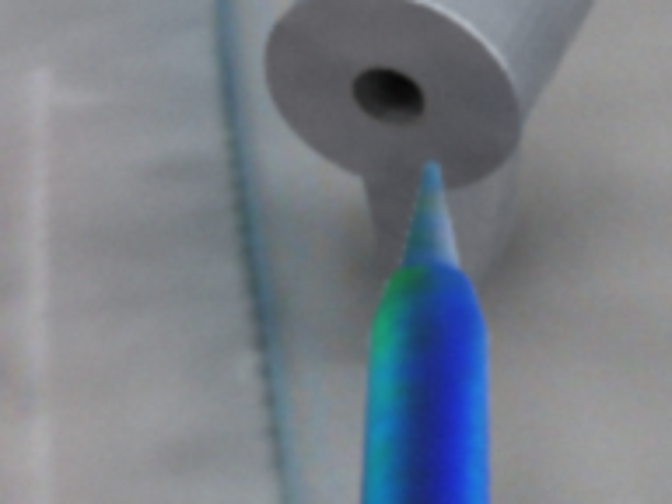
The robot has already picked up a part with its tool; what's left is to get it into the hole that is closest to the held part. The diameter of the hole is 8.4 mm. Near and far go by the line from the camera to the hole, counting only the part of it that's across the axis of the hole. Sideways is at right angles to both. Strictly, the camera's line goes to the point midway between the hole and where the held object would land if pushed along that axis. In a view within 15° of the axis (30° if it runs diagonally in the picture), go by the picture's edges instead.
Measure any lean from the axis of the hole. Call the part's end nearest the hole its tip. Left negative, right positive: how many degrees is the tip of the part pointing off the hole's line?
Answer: -18°

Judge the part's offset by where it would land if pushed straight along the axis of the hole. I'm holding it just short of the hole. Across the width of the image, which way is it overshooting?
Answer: To the right.
